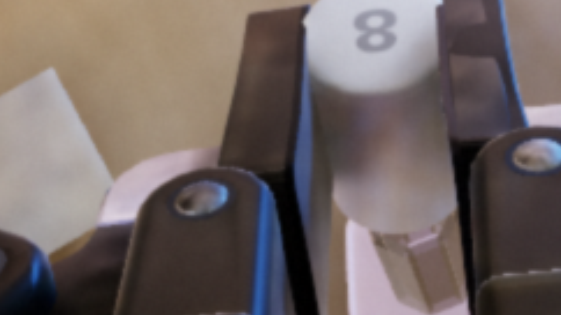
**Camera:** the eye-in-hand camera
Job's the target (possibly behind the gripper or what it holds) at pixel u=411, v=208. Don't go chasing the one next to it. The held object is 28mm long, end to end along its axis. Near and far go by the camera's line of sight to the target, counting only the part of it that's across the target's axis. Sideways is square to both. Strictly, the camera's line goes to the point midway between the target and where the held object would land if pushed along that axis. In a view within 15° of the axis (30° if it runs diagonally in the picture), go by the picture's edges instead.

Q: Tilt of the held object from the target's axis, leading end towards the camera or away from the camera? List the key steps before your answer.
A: If it were straight, the held object would be seen about 24° from end-on
It's seen about 34° from end-on
Its top leans 34 - 24 = 10° away from the camera, so its leading end points towards the camera
Final answer: towards
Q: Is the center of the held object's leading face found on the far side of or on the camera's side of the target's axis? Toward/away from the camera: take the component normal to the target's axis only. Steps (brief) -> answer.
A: Leading end at x=400, y=171, target at x=411, y=208
Gap along the axis ≈ 15.8 mm
Pushed straight on, it lands at x=417, y=218
Its miss has a component of 11.7 px towards the camera
Scale that way ≈ 7.1 px/mm
Offset = 11.7 / 7.1 = 1.6 mm
Final answer: camera's side
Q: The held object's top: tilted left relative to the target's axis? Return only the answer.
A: no
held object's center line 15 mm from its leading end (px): x=387, y=98
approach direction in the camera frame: [0.11, 0.56, 0.82]
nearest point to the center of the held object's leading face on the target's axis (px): x=393, y=161
